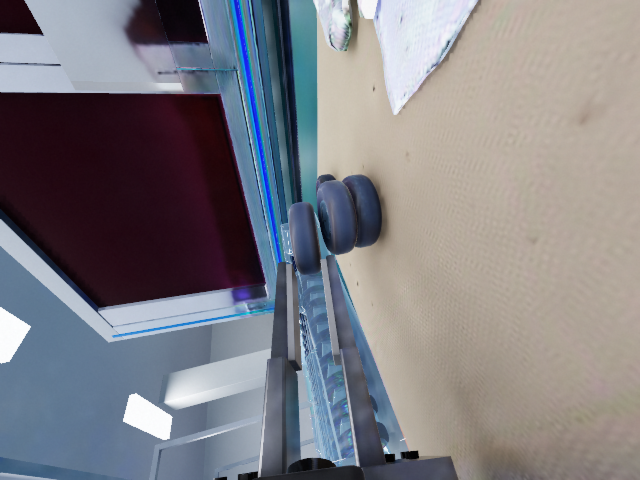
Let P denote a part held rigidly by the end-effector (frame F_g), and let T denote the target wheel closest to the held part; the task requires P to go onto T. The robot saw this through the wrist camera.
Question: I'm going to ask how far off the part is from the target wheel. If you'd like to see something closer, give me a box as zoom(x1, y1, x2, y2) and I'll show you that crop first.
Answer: zoom(210, 120, 390, 300)
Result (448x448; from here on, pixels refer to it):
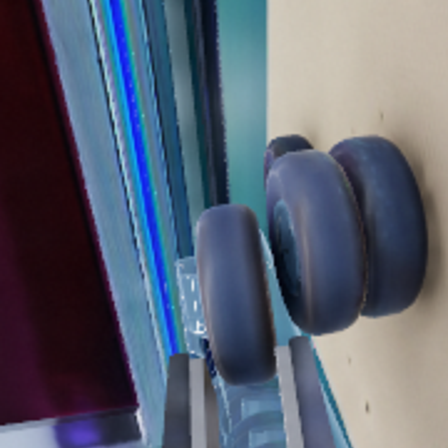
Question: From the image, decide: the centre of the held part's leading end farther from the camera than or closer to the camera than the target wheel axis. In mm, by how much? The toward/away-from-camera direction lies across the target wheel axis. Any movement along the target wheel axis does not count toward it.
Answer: Can't tell exactly from this view: somewhere between 2.0 mm closer and 11.0 mm farther. I'd look again from closer, or from another side.
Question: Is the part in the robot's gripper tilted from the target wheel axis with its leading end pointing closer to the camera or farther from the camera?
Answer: Closer
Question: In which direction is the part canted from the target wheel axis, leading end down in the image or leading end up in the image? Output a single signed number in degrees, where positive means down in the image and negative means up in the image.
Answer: 1
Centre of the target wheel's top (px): [282, 248]
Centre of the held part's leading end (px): [269, 291]
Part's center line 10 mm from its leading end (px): [228, 297]
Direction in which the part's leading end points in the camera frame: [0.99, -0.15, -0.01]
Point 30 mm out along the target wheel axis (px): [155, 269]
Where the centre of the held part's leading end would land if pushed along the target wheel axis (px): [286, 288]
